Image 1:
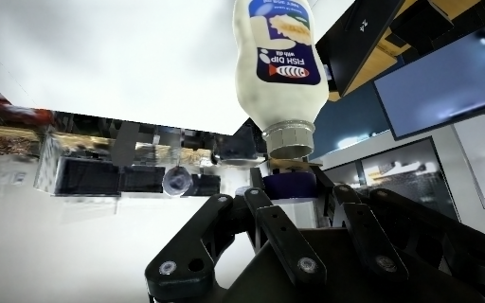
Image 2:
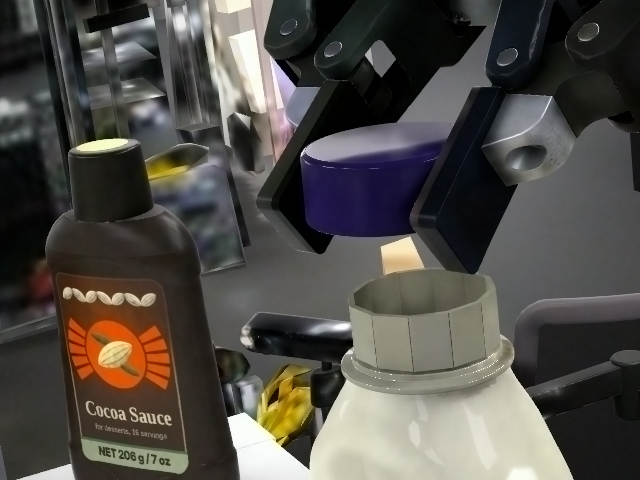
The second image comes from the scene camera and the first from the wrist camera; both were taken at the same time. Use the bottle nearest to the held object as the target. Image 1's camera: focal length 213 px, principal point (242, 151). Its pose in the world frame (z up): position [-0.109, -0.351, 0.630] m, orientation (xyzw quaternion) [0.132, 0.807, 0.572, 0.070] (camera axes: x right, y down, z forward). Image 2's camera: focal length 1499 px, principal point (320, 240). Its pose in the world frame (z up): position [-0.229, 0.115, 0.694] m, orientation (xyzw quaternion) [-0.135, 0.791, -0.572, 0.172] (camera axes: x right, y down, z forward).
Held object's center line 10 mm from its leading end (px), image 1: (287, 191)
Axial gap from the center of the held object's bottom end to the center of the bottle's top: 19.1 mm
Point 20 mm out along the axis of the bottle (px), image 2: (412, 209)
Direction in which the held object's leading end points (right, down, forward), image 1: [-0.04, -0.94, 0.33]
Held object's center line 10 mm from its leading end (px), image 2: (388, 170)
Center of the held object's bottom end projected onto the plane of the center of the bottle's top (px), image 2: (402, 289)
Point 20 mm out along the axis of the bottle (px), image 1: (293, 178)
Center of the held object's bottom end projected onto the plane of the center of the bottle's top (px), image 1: (283, 153)
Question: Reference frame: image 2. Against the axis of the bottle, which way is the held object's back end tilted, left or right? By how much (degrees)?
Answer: 0°
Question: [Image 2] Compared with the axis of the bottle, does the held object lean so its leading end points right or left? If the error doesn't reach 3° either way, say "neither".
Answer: neither
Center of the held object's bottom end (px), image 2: (393, 212)
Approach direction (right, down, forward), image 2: [0.12, 0.95, 0.29]
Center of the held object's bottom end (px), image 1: (286, 178)
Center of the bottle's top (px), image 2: (421, 291)
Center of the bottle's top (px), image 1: (290, 153)
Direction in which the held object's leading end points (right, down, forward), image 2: [0.12, 0.95, 0.29]
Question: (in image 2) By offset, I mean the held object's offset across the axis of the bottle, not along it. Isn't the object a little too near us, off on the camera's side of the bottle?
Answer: No
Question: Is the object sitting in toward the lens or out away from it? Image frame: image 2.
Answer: out
